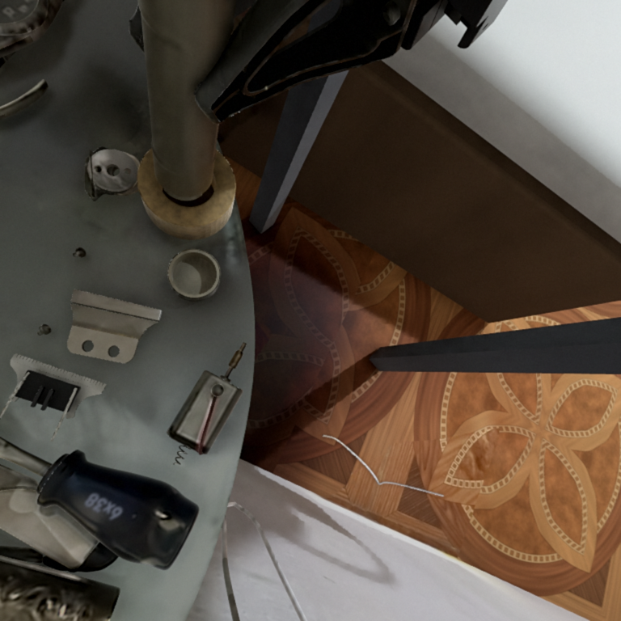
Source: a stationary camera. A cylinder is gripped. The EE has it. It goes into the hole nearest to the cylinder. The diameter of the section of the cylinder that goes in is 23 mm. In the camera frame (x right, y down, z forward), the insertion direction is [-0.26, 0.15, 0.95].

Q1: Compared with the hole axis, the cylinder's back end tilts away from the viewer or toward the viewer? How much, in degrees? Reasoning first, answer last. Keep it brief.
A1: If it were straight, the cylinder would be seen about 26° from end-on
It's seen about 34° from end-on
Its back end leans 34 - 26 = 8° away from the viewer, so its bottom points toward the viewer
=> Away, 8°

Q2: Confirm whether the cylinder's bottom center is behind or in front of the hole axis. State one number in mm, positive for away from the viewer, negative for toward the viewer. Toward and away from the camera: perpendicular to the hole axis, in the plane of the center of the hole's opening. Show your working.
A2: Bottom at (183, 181), hole at (187, 181)
Gap along the axis ≈ 2.3 mm
Pushed straight in, it lands at (184, 184)
Its miss has a component of 3.1 px toward the viewer
Scale that way ≈ 2.16 px/mm
Offset = 3.1 / 2.16 = 1.4 mm
=> -1.4

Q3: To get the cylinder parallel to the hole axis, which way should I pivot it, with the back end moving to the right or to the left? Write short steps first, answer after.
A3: Bottom at (183, 181)
50 mm back along its center line: (186, 88)
If it were straight, that would be at (175, 106)
The difference has a component of 12.2 px to the right
At about 3.37 px/mm, that's 12.2 / 3.37 = 3.6 mm
Its back end leans asin(3.6 / 50) = 4° that way, so its bottom points to the left
=> Left

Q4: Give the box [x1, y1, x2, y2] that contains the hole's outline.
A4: [159, 155, 215, 206]

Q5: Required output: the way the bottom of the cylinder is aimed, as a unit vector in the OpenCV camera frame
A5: [-0.31, 0.28, 0.91]

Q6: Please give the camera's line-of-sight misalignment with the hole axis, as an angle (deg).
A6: 26°

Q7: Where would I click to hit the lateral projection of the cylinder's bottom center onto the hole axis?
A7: (187, 178)
